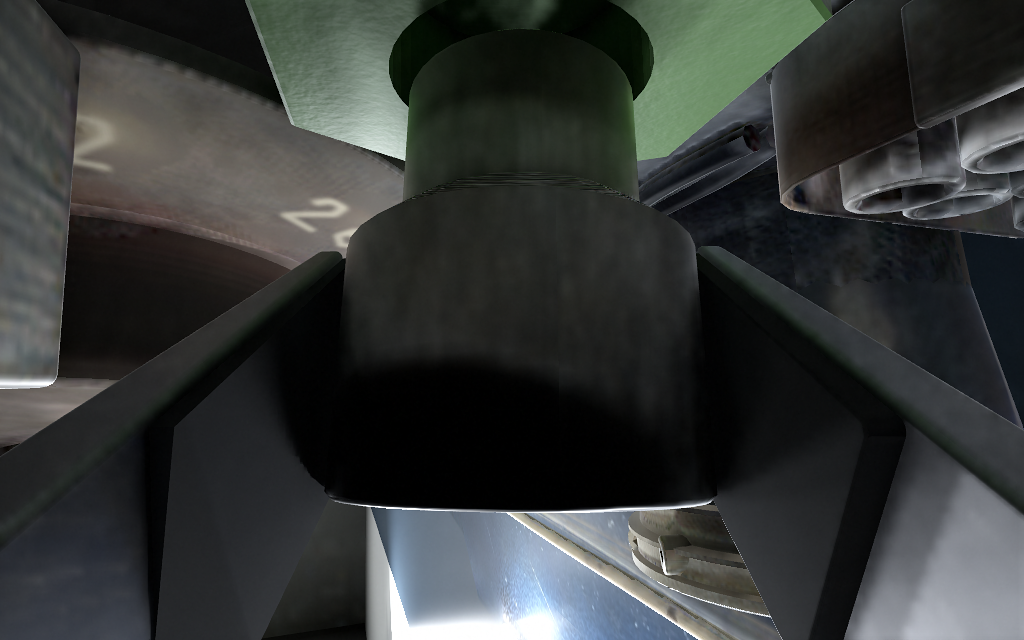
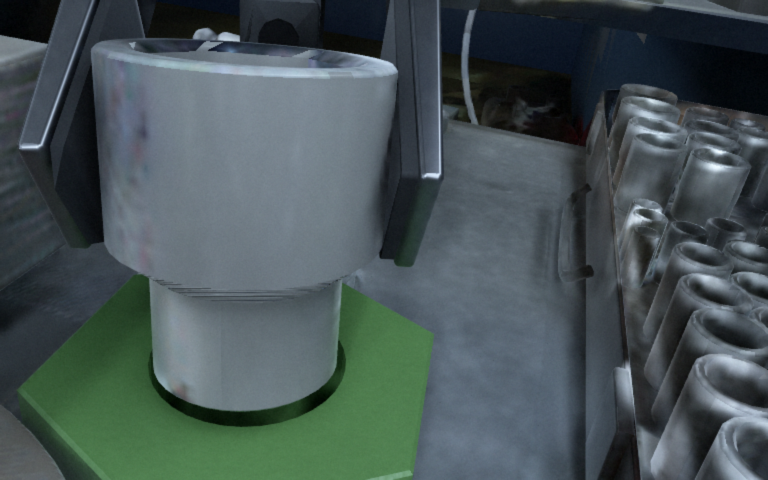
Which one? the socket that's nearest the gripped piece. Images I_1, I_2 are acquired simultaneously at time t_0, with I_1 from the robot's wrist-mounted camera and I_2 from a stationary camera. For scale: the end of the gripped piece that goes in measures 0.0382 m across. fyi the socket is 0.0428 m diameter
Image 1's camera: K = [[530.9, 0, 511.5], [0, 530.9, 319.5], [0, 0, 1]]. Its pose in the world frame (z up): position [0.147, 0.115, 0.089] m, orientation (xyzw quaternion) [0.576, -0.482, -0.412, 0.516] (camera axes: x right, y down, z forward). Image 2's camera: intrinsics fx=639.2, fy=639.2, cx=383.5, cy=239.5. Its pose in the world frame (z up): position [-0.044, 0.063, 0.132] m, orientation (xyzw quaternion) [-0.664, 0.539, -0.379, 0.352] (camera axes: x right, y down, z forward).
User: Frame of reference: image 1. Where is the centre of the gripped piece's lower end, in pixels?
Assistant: (520, 111)
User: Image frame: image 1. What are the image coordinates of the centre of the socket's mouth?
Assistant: (520, 81)
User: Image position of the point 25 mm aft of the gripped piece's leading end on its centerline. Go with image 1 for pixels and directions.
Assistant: (520, 243)
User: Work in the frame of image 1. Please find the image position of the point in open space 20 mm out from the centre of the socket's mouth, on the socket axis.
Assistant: (523, 197)
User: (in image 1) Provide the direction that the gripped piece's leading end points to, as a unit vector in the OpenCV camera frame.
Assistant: [0.01, -0.97, 0.26]
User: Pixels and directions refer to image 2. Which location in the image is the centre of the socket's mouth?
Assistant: (250, 356)
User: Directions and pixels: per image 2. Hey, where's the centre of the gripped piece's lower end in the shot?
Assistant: (247, 360)
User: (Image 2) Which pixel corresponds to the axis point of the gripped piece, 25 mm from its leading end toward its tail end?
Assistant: (249, 252)
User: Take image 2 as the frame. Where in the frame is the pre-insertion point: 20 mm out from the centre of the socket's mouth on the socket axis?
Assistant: (252, 280)
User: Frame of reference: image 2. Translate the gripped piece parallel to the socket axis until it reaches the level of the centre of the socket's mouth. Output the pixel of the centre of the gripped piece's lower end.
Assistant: (247, 370)
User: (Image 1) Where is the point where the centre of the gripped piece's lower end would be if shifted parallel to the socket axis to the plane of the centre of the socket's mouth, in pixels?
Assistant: (520, 96)
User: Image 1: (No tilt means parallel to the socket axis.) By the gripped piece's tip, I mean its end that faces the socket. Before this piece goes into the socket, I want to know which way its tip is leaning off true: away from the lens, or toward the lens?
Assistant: Away from the lens
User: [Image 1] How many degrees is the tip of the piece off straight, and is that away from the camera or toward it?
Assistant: 8°, away from the camera
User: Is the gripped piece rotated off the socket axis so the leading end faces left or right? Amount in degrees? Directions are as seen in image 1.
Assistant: 1° right
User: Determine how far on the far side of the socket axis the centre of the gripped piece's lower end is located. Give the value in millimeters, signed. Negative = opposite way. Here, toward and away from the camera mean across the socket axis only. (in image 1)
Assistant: 4.6
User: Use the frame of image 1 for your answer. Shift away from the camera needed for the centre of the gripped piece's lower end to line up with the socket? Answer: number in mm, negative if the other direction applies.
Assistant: -4.6
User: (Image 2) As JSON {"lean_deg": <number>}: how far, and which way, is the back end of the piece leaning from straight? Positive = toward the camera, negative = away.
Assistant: {"lean_deg": -8}
